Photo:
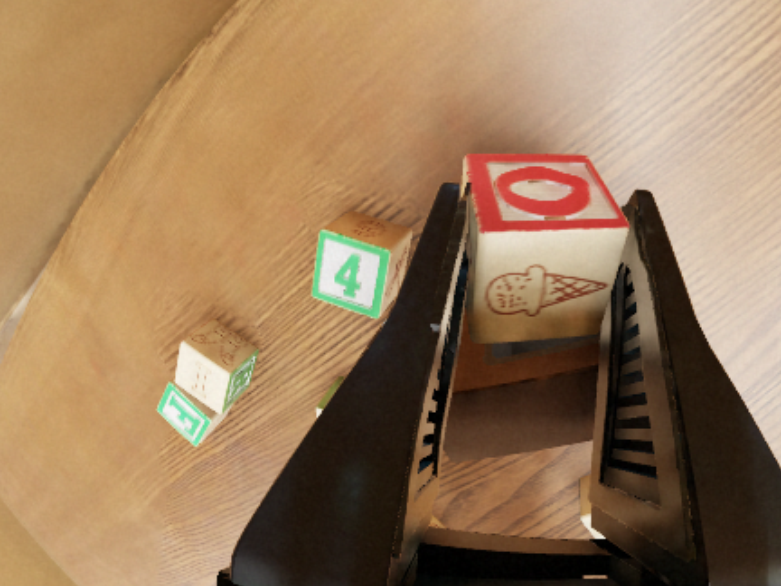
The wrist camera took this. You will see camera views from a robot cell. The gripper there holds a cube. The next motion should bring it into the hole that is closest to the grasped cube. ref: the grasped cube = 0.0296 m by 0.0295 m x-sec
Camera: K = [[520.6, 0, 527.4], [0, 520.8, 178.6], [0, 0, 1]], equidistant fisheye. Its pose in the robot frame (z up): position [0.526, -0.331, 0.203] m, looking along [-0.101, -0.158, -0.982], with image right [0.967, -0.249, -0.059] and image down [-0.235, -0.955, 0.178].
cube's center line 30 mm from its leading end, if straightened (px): (488, 184)

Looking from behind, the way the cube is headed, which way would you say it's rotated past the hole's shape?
Counterclockwise.

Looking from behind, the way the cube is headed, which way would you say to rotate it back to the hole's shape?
Clockwise.

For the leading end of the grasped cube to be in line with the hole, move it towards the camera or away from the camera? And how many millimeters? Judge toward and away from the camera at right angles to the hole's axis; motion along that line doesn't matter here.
away, 14 mm

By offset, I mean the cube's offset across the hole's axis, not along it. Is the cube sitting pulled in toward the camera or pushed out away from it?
Pulled in toward the camera, 14 mm.

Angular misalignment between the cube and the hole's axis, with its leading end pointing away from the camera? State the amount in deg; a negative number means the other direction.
10

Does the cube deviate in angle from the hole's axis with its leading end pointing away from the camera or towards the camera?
away
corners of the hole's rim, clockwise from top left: (496, 280), (607, 254), (628, 329), (491, 359)
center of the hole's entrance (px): (555, 302)
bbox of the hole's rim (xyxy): [491, 254, 628, 359]
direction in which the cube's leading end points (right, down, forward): [-0.12, 0.86, 0.50]
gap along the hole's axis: 15 mm

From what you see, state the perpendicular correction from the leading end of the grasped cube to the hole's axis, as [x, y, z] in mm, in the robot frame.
[4.5, 3.6, -14.2]

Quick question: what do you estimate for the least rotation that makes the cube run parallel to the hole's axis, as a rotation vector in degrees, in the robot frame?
[-6, -5, 21]
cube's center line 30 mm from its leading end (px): (541, 188)

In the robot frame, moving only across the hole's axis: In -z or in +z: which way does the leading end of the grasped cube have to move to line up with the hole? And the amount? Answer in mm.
-z, 14 mm
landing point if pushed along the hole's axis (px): (540, 341)

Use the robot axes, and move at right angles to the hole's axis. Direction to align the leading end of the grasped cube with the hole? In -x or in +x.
+x
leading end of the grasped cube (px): (524, 295)

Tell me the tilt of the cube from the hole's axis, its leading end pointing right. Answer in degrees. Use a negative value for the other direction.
-20

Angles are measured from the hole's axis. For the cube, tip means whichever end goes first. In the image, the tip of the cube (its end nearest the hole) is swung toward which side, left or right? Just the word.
left

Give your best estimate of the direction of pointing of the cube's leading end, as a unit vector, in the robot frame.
[-0.37, -0.87, -0.33]

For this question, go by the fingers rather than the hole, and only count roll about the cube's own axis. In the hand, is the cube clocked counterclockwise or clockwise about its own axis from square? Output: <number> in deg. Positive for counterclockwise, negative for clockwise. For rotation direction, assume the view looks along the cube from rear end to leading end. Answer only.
12

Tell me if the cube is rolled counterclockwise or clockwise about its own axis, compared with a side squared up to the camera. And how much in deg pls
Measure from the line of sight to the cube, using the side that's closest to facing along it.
counterclockwise, 18 deg
